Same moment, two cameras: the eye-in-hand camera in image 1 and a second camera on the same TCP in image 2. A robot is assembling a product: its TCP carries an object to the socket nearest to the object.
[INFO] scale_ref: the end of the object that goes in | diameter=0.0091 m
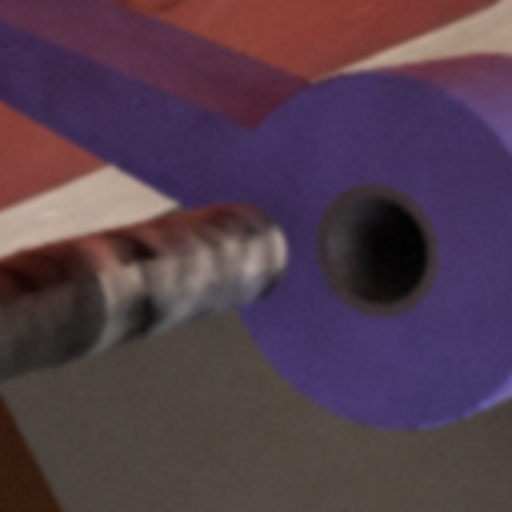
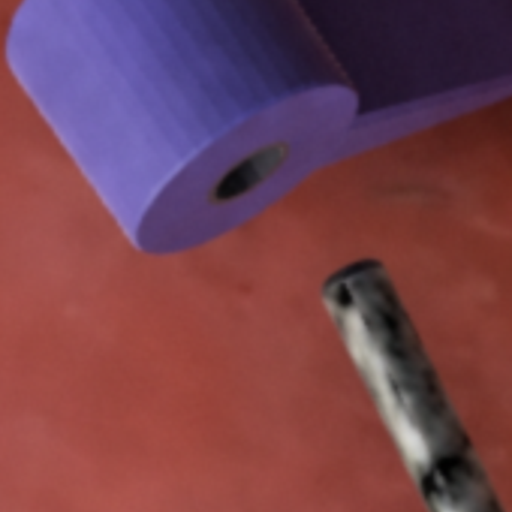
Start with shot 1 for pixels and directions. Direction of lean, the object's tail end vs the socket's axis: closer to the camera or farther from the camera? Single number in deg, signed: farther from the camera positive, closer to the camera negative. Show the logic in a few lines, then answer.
If it were straight, the object would be seen about 32° from end-on
It's seen about 24° from end-on
Its tail end leans 32 - 24 = 8° closer to the camera, so its leading end points farther from the camera
=> -8
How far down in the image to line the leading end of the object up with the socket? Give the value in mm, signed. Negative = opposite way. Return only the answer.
3.1
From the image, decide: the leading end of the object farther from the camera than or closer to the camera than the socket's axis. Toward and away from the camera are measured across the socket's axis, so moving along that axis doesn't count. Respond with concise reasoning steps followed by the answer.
Shot 1: leading end at [244, 251], socket at [376, 250]
Shot 2: leading end at [348, 272], socket at [248, 173]
Let g be the gap along the axis, d the offset away from shot 1's camera, and s the offset downward in shot 1
s ≈ -3.1 mm
In shot 1 it looks 11.1 mm out along the axis: 0.48 g + 0.88 d + 0.01 s = 11.1
In shot 2 it looks 16.6 mm out along the axis: 0.96 g + 0.03 d - 0.29 s = 16.6
Solving: g = 16.2 mm, d = 3.8 mm
=> Farther
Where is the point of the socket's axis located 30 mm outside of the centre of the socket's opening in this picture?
[208, 297]
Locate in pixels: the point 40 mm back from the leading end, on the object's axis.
[38, 308]
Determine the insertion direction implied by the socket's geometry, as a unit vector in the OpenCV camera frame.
[0.65, -0.05, 0.76]
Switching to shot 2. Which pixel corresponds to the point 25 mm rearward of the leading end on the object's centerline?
[434, 445]
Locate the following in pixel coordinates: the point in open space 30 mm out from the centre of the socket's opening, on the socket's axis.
[385, 372]
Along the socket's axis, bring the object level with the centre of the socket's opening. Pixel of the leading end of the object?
[275, 165]
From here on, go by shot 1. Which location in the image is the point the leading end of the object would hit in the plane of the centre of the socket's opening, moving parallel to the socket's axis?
[332, 228]
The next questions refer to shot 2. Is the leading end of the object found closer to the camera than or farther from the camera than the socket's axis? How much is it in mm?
Farther, 3.5 mm
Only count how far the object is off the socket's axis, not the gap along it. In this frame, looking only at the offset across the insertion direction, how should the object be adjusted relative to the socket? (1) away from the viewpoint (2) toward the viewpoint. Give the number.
2
